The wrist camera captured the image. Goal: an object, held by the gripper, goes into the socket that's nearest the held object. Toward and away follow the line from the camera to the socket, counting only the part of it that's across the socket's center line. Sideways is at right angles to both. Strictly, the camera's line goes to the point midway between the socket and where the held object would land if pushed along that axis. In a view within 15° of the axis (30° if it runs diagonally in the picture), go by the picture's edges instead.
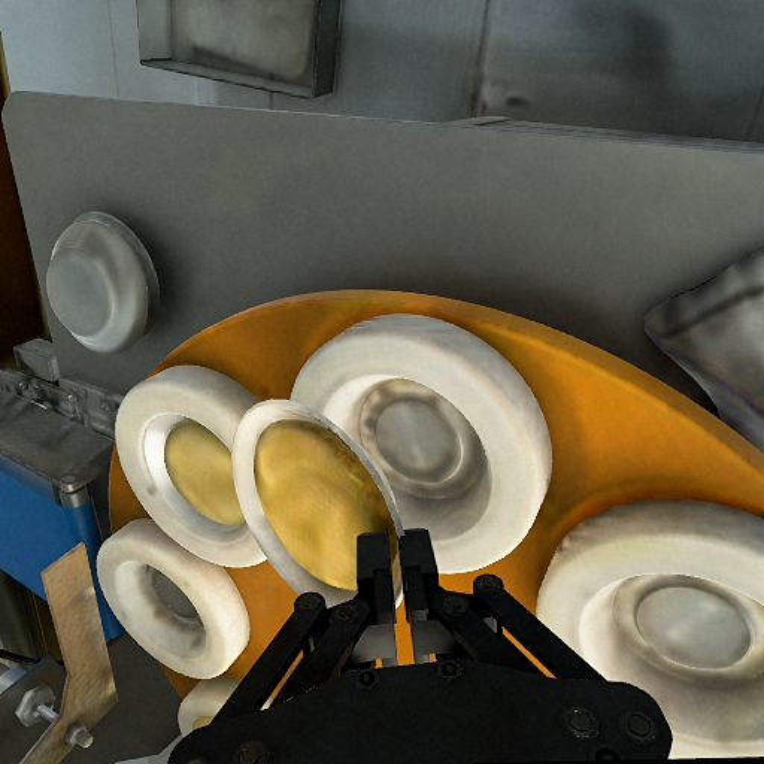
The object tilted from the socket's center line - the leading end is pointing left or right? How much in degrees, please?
10° right

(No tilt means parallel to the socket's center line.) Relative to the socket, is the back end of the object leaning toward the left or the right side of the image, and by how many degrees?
Toward the left side, 10 degrees

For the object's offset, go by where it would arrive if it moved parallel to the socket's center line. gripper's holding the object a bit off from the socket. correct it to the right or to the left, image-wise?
to the right

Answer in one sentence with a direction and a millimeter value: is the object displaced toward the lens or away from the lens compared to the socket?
It is displaced 6 mm toward the lens.

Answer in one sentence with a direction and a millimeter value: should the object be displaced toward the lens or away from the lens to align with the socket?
It should be displaced 6 mm away from the lens.

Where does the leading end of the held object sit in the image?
[341, 493]

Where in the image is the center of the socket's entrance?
[401, 462]

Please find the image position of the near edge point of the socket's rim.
[455, 406]

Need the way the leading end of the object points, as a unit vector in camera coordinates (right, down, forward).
[0.64, -0.33, 0.70]

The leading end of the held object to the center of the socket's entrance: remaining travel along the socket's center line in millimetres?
37 mm

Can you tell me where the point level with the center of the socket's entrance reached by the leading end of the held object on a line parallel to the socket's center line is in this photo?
[395, 440]

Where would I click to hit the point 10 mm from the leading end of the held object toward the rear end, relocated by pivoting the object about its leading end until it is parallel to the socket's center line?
[325, 510]

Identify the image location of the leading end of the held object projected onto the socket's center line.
[349, 518]

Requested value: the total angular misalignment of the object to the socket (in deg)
11
